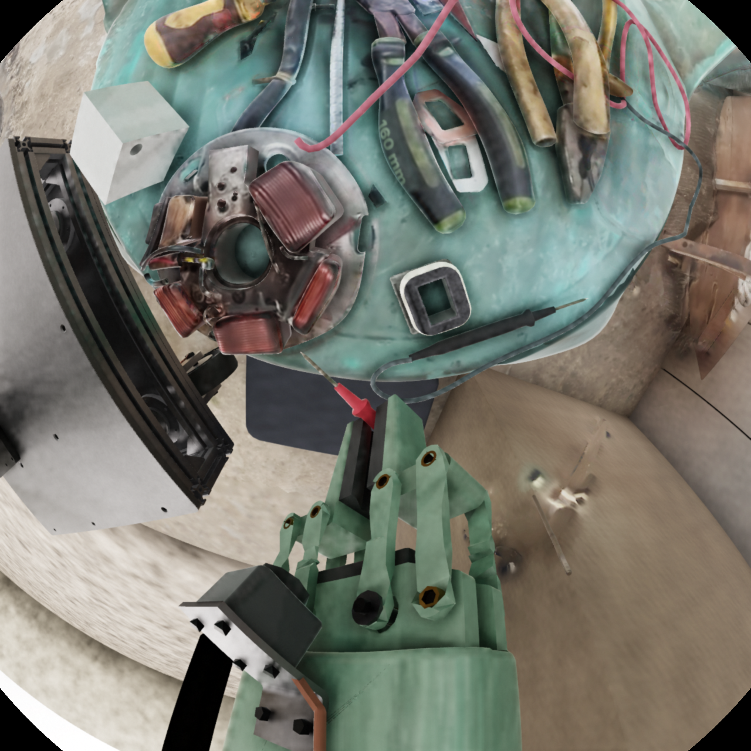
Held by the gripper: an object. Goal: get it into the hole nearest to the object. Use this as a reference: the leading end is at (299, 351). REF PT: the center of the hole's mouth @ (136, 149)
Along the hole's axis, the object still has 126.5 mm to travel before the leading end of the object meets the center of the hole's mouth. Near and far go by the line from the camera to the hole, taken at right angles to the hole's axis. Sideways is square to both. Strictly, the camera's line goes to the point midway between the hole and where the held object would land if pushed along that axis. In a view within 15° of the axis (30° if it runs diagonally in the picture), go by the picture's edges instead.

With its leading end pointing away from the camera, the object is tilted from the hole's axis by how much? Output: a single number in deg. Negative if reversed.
0
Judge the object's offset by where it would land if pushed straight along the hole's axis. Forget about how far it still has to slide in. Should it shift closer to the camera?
Yes
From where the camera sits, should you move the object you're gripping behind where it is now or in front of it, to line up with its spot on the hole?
In front
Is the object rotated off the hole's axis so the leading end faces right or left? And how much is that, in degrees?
Left, 5°
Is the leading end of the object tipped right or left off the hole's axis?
Left
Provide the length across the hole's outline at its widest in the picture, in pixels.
15 px
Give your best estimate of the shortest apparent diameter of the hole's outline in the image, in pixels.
8 px
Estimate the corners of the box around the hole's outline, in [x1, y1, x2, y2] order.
[129, 143, 142, 155]
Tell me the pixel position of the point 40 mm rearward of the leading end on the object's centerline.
(360, 407)
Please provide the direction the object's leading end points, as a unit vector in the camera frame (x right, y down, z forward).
[-0.67, -0.66, -0.35]
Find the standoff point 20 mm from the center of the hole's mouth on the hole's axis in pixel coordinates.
(156, 175)
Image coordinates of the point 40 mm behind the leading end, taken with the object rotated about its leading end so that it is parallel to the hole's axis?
(355, 411)
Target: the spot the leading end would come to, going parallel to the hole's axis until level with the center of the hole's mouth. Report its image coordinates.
(136, 159)
